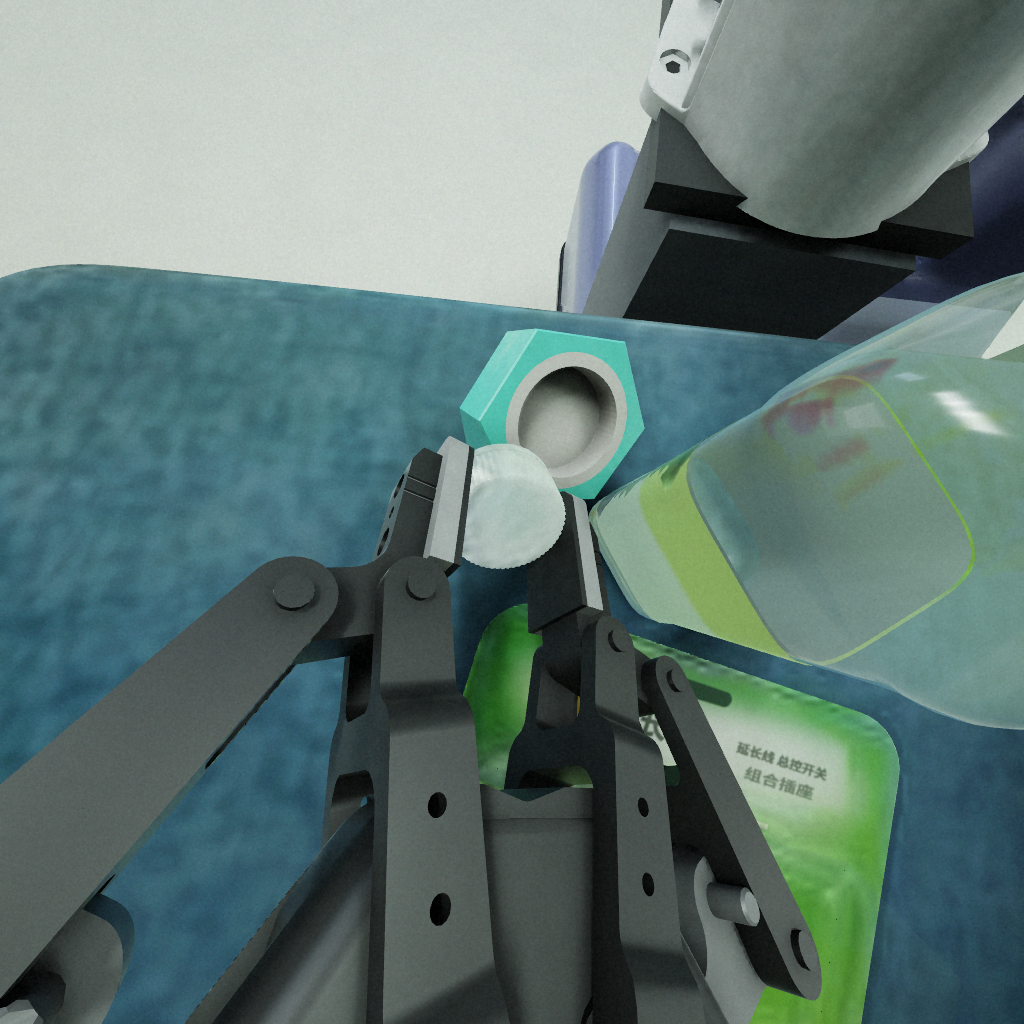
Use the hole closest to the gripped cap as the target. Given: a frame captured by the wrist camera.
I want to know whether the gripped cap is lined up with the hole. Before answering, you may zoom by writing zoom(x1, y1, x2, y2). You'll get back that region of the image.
zoom(310, 280, 690, 660)
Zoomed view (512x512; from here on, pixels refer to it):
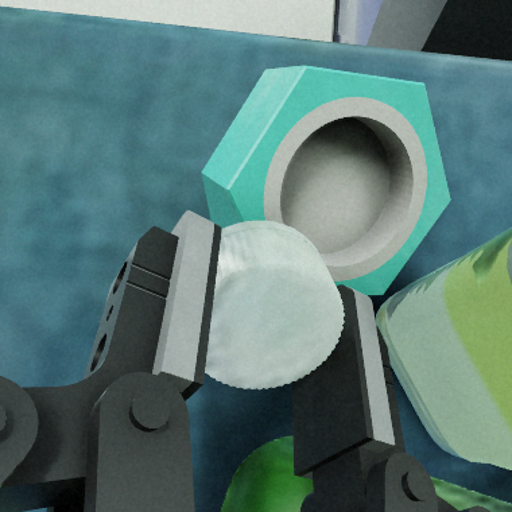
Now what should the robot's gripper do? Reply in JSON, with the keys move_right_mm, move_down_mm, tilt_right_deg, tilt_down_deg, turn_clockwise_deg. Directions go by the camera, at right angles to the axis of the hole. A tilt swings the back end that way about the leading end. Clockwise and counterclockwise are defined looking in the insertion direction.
{"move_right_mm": 25.2, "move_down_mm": -17.4, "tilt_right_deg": 9, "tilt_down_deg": -11, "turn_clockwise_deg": 0}
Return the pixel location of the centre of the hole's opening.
[349, 195]
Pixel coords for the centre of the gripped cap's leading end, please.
[254, 285]
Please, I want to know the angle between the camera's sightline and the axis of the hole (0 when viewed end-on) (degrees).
30°
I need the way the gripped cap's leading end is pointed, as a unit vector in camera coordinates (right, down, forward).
[-0.17, -0.58, 0.80]
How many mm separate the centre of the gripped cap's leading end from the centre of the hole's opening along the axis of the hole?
5.0 mm
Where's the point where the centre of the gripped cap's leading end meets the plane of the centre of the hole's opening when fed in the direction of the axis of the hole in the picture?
[247, 278]
